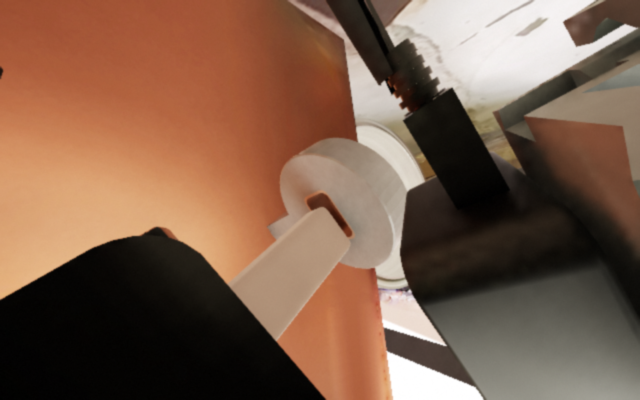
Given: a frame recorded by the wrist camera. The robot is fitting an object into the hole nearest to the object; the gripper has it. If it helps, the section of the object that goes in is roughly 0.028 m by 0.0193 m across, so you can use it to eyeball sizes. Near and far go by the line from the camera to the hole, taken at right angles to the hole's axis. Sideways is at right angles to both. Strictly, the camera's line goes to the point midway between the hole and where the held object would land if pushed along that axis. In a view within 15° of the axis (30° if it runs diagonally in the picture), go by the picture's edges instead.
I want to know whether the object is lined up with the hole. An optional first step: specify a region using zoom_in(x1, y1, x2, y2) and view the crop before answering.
zoom_in(180, 80, 400, 300)
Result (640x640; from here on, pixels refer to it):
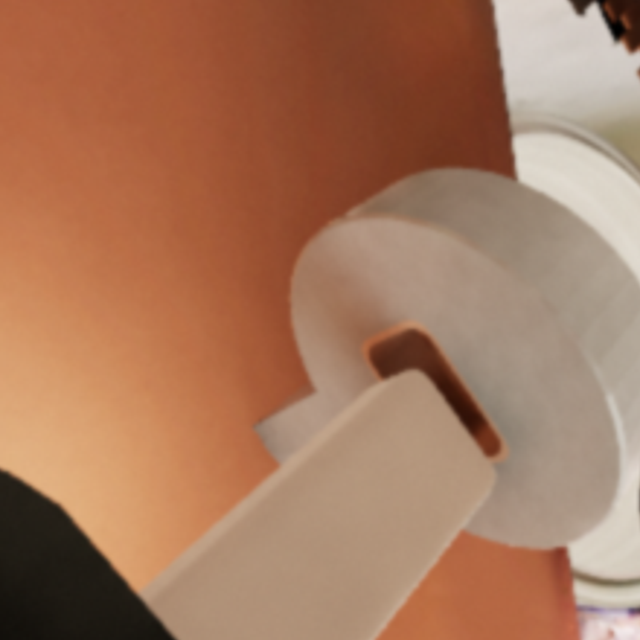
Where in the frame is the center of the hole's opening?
(431, 399)
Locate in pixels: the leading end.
(438, 426)
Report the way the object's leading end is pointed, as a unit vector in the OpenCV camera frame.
[0.60, -0.53, 0.60]
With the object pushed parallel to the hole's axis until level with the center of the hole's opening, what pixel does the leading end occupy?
(444, 420)
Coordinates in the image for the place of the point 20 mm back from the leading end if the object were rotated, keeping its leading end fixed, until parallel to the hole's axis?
(373, 495)
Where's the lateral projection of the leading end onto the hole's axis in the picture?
(425, 406)
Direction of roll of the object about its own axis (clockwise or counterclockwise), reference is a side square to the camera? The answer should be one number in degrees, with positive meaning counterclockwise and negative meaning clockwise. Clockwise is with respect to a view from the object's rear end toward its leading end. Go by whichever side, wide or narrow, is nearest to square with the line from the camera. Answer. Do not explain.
-18
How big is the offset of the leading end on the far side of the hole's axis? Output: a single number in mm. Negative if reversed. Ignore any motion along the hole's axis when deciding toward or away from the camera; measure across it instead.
2
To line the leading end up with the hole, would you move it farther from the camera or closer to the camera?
Closer
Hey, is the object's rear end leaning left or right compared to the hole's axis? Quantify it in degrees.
0°
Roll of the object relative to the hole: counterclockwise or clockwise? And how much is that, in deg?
2° counterclockwise
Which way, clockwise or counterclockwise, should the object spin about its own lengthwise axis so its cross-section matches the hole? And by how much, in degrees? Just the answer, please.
2° clockwise
